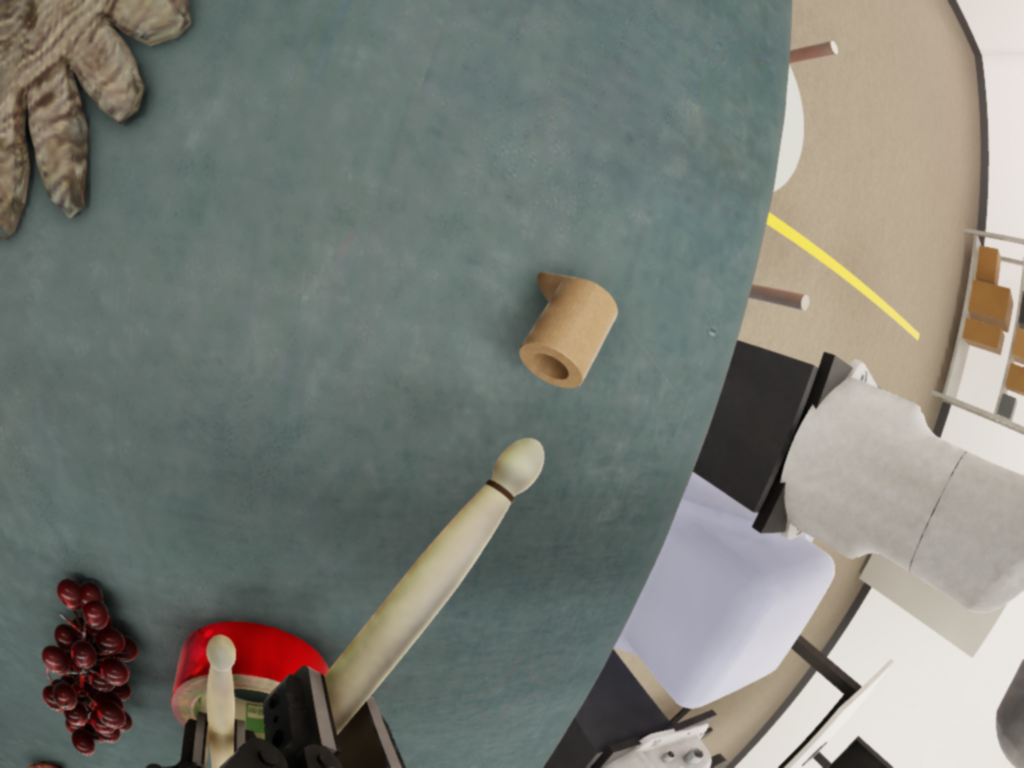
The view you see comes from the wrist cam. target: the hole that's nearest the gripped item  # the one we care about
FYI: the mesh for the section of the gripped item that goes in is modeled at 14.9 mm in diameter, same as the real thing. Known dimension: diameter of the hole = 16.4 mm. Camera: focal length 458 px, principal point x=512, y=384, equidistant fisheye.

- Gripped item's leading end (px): x=537, y=441
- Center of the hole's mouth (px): x=550, y=366
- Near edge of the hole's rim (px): x=554, y=358
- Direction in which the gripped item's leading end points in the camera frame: [0.58, -0.73, 0.36]
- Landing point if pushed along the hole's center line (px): x=577, y=368
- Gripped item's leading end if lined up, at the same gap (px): x=510, y=435
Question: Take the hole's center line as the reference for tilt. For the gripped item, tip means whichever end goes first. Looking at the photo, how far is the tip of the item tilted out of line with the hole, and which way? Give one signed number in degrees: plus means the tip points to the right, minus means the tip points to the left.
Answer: 7°
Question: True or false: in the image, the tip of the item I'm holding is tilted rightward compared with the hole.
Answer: True
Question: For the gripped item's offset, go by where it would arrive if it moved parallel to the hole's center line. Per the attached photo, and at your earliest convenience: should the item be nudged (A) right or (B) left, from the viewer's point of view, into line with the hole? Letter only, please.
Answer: B
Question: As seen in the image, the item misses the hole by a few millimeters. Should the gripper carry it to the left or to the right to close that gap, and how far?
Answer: To the left, 9.6 mm
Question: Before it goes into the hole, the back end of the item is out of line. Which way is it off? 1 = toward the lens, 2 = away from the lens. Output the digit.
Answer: 2
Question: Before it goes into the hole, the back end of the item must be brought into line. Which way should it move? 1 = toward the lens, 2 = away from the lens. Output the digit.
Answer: 1
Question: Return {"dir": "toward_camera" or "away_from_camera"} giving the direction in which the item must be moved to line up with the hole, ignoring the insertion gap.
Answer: {"dir": "away_from_camera"}
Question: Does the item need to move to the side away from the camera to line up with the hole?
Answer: Yes
